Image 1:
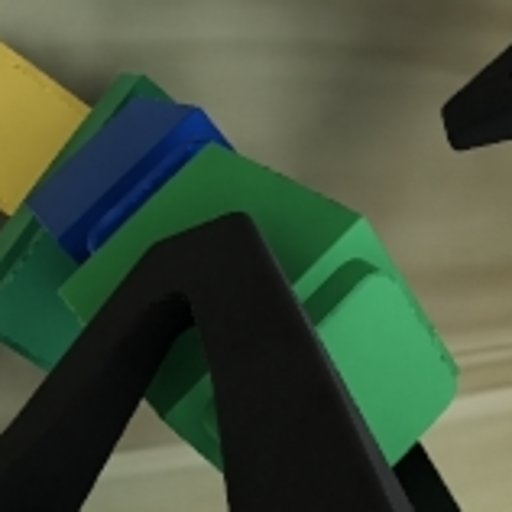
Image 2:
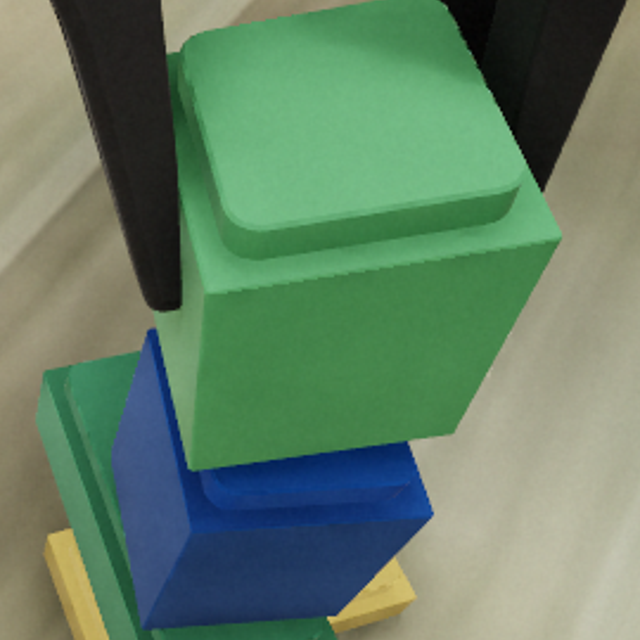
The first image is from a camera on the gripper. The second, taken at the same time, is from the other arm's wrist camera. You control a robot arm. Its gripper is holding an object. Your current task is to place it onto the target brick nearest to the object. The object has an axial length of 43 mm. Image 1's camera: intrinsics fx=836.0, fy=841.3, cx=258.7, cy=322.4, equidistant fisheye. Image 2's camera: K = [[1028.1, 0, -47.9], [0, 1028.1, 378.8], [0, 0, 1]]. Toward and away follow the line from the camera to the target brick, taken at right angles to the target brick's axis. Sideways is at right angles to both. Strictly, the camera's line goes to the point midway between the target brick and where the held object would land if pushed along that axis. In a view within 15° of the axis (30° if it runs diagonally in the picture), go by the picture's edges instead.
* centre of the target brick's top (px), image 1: (198, 246)
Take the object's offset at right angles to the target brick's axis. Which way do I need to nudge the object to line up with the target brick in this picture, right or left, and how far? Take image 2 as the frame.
Right, 3.8 mm
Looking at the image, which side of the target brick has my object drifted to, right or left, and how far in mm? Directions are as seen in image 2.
Left, 3.8 mm
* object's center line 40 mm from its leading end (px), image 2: (337, 125)
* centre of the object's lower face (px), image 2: (287, 347)
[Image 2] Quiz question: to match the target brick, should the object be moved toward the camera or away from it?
Toward it
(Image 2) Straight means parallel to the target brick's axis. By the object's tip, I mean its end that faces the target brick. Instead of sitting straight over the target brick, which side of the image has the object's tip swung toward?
Right
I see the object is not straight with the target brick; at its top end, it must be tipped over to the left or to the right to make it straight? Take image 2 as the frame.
It must be tipped to the right.
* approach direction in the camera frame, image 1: [-0.40, -0.30, 0.87]
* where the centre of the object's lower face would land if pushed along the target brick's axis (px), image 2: (276, 368)
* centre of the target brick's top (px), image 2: (294, 398)
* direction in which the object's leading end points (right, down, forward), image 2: [0.15, 0.51, 0.85]
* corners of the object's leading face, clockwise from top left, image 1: (54, 289), (209, 138), (310, 272), (177, 406)
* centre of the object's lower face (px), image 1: (192, 280)
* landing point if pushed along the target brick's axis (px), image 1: (181, 272)
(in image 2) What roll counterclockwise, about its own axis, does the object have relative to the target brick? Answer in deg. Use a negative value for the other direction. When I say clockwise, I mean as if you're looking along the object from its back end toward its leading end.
0
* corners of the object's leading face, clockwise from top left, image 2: (142, 269), (375, 232), (454, 437), (188, 474)
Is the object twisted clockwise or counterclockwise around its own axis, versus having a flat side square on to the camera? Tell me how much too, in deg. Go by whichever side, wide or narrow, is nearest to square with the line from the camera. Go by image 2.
counterclockwise, 24 deg
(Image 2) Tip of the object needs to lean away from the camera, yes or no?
No
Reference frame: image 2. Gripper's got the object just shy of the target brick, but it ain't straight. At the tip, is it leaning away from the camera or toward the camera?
Away
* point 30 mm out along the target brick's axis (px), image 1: (275, 296)
